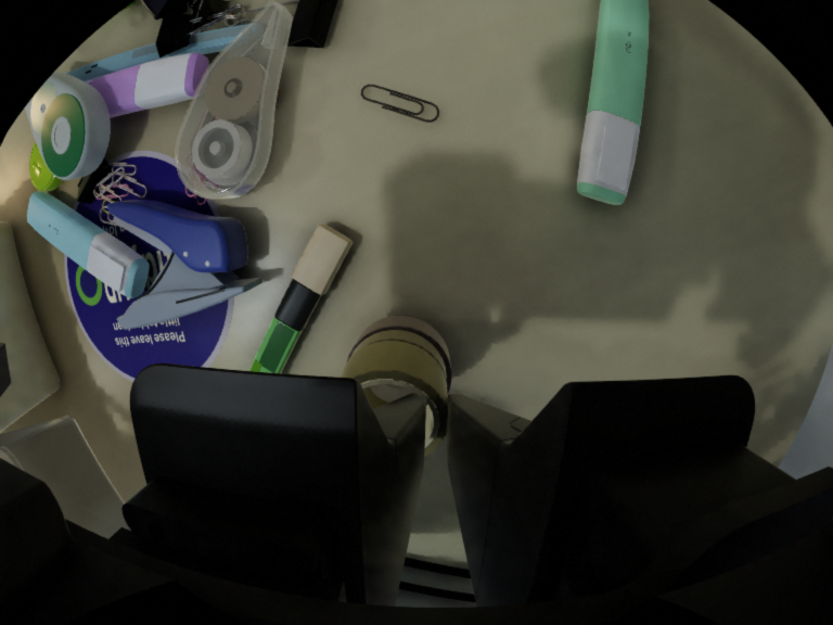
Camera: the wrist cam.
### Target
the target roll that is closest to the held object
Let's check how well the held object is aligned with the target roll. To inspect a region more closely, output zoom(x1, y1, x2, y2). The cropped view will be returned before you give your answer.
zoom(250, 210, 540, 500)
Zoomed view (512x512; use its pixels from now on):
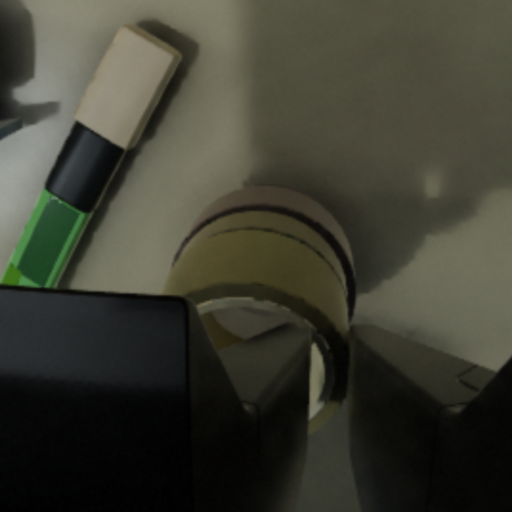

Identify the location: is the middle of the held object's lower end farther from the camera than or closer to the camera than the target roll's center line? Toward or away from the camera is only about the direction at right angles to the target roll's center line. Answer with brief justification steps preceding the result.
Leading end at (253, 313), target roll at (254, 316)
Gap along the axis ≈ 14.5 mm
Pushed straight on, it lands at (259, 280)
Its miss has a component of 36.4 px closer to the camera
Scale that way ≈ 4.54 px/mm
Offset = 36.4 / 4.54 = 8.0 mm
Final answer: closer

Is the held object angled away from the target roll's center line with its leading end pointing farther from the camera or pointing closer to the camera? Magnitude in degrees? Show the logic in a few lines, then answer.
If it were straight, the held object would be seen about 27° from end-on
It's seen about 33° from end-on
Its back end leans 33 - 27 = 6° farther from the camera, so its leading end points closer to the camera
Final answer: 6 deg closer
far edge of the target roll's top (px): (240, 394)
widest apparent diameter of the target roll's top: 187 px
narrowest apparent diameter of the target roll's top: 166 px
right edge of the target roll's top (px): (347, 333)
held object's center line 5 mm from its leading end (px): (251, 328)
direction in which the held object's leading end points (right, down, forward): [0.03, -0.37, 0.93]
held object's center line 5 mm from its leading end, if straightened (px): (250, 325)
